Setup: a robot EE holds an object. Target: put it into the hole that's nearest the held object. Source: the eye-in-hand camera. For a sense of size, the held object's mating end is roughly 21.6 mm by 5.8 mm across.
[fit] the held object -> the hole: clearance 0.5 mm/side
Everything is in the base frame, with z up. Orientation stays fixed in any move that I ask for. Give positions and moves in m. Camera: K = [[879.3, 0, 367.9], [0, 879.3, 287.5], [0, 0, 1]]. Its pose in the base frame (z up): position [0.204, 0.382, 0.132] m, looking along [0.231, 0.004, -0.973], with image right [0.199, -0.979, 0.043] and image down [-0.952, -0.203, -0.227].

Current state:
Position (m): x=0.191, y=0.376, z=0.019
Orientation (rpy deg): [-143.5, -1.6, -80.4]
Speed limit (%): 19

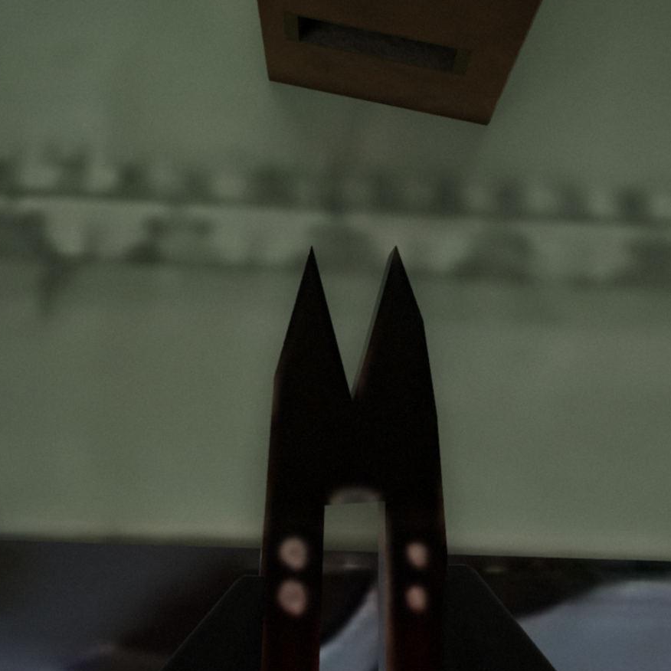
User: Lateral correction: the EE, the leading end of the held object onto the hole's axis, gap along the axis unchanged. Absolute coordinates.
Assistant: x=0.191, y=0.379, z=0.019

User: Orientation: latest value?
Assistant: [-143.5, -1.6, -80.4]
